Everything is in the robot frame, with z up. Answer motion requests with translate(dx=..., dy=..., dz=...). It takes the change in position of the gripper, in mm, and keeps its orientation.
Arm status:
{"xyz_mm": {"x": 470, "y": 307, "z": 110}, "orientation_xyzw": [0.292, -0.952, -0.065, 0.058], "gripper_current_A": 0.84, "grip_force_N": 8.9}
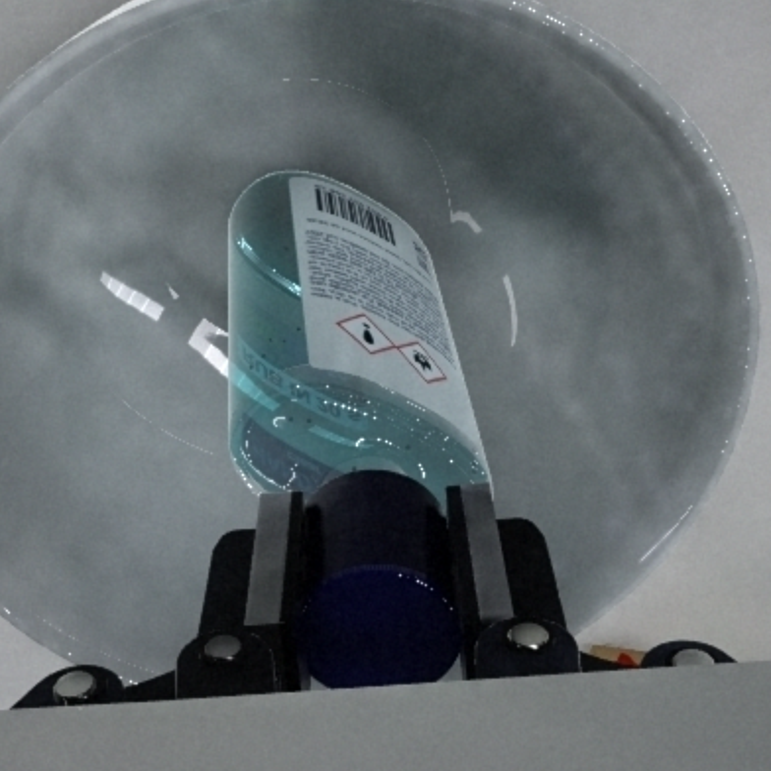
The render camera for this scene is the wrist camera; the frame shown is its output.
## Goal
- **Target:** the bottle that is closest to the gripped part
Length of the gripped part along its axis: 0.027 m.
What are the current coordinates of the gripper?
{"x": 470, "y": 307, "z": 110}
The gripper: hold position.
translate(dx=0, dy=0, dz=0)
